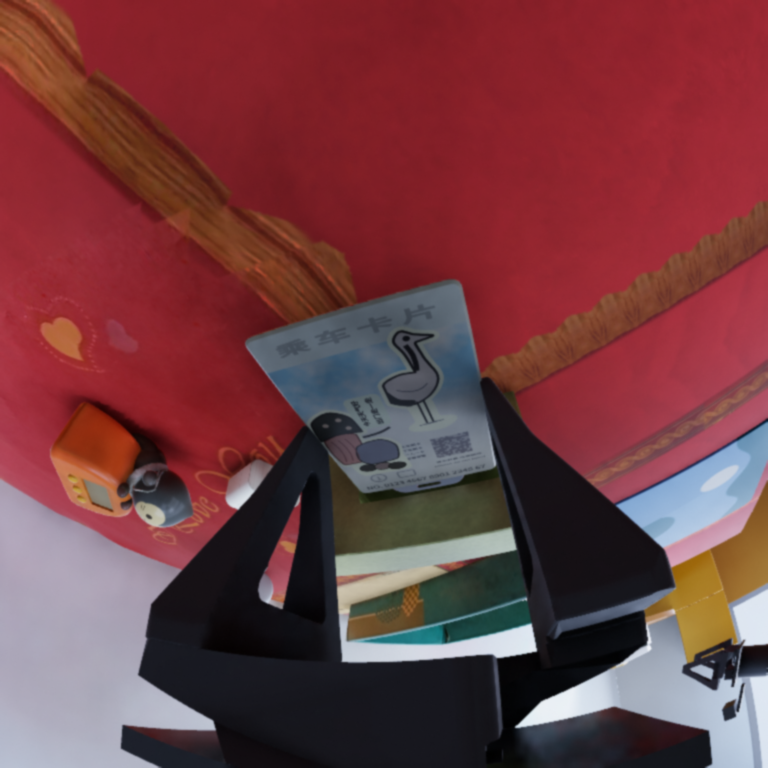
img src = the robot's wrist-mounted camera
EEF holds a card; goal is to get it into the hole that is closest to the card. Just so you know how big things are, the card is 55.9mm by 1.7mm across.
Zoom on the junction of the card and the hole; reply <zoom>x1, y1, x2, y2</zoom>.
<zoom>230, 260, 580, 610</zoom>
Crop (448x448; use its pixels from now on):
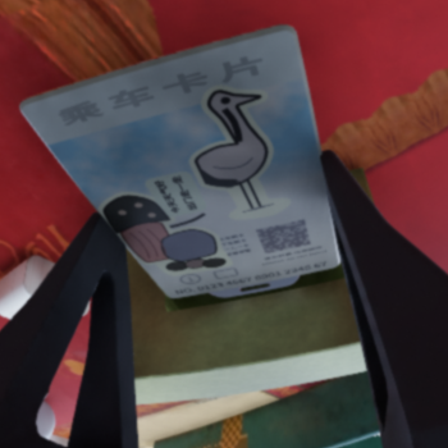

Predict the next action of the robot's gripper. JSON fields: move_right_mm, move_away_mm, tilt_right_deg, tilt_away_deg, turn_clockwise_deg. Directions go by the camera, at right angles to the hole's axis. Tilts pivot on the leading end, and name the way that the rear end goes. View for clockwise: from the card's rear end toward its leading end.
{"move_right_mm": -0.4, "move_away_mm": 2.4, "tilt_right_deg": 1, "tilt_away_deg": 2, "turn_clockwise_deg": 0}

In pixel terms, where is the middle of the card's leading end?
(257, 291)

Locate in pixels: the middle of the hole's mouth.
(253, 286)

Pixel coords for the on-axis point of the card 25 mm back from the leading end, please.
(238, 254)

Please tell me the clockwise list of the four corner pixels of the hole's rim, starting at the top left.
(164, 292), (344, 257), (349, 277), (164, 312)

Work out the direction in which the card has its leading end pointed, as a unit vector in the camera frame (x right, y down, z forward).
[0.30, 0.63, 0.71]

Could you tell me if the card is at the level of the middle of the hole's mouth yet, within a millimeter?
yes

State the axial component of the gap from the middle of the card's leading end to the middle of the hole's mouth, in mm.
0

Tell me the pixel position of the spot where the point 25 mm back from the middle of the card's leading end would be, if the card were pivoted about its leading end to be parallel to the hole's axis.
(239, 251)
